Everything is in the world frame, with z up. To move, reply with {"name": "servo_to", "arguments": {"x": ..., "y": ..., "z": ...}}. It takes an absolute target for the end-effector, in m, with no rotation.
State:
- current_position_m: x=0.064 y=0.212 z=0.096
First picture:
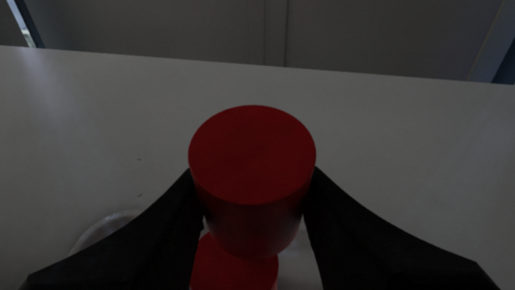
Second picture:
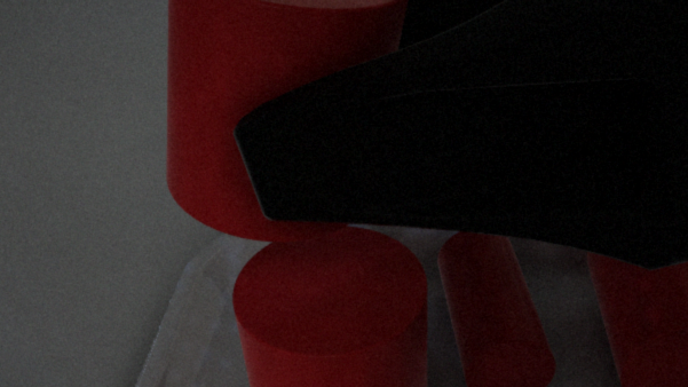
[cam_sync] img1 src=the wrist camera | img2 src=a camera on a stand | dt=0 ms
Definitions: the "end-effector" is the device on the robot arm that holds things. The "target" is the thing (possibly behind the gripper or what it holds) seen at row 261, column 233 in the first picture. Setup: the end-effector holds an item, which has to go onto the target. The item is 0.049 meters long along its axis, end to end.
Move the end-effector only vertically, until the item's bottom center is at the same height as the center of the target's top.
{"name": "servo_to", "arguments": {"x": 0.064, "y": 0.212, "z": 0.074}}
